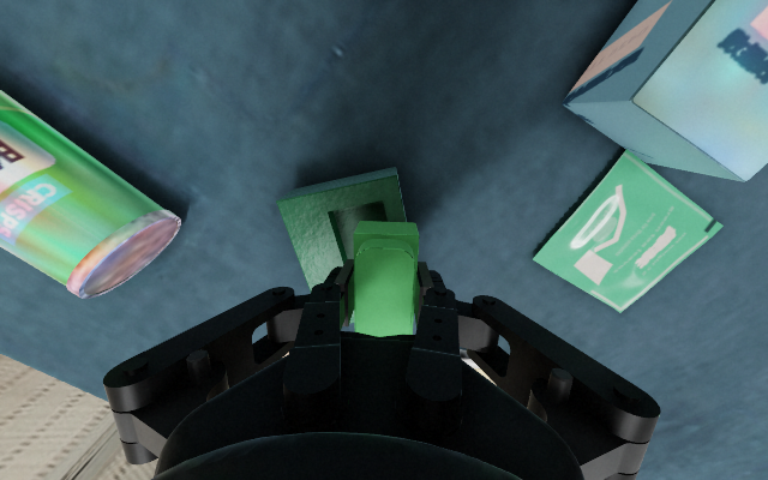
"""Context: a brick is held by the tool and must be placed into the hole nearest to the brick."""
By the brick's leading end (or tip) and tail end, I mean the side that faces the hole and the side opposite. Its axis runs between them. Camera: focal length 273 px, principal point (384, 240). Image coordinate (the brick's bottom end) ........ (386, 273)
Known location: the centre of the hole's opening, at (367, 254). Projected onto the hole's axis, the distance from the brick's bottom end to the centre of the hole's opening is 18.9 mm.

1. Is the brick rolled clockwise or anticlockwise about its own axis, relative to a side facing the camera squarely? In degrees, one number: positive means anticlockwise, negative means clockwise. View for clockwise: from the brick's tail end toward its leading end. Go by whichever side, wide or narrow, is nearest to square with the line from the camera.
2
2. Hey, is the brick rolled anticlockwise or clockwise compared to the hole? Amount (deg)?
14 degrees clockwise
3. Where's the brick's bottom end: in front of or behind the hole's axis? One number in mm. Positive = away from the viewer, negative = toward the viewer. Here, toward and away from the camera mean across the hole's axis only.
1.7
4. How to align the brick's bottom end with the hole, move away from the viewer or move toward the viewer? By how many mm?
1.7 mm toward
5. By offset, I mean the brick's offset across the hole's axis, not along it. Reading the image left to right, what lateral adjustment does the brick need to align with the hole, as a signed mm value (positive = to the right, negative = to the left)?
-12.6 mm
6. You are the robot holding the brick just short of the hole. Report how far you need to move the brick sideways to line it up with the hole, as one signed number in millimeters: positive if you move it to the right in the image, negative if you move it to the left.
-12.6 mm
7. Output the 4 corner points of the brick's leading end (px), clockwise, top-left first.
(358, 220), (416, 222), (409, 319), (359, 317)
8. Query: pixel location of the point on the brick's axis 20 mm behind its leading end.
(384, 290)
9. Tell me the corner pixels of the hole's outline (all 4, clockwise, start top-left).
(327, 211), (382, 200), (403, 292), (354, 300)
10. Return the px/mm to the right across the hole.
1.5
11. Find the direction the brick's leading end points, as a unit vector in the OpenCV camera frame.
[0.04, -0.33, 0.94]
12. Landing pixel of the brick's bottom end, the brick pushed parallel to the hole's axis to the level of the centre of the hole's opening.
(386, 258)
